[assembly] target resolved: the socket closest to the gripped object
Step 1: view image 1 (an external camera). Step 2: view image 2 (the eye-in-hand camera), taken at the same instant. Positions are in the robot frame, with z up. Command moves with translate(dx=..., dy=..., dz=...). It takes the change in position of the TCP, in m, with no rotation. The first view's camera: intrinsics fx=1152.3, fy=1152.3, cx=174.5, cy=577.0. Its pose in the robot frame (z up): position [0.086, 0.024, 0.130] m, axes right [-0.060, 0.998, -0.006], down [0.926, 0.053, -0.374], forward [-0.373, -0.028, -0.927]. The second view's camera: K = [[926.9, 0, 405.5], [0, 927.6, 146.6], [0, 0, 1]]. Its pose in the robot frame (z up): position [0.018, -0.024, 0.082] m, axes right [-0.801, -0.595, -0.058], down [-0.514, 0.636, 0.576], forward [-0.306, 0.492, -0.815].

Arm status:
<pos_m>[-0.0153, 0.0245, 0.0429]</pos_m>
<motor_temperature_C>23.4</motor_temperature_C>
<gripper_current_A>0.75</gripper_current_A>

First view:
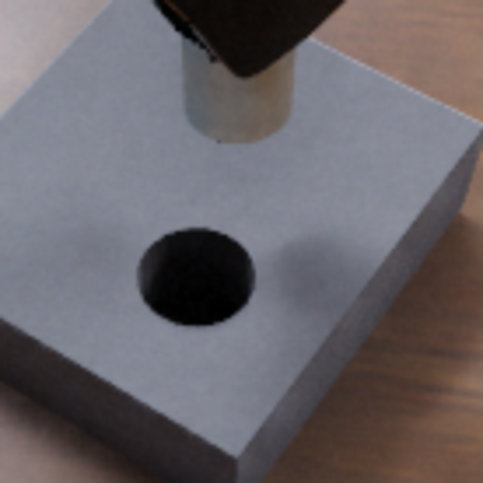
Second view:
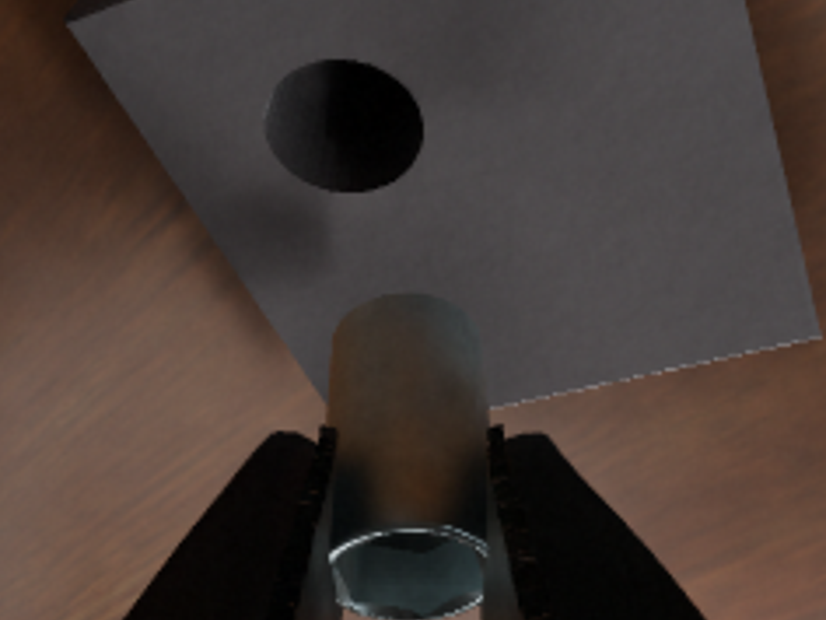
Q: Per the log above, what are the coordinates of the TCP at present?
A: [-0.0153, 0.0245, 0.0429]

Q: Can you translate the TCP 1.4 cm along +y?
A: translate(dx=0.0000, dy=0.0140, dz=0.0000)
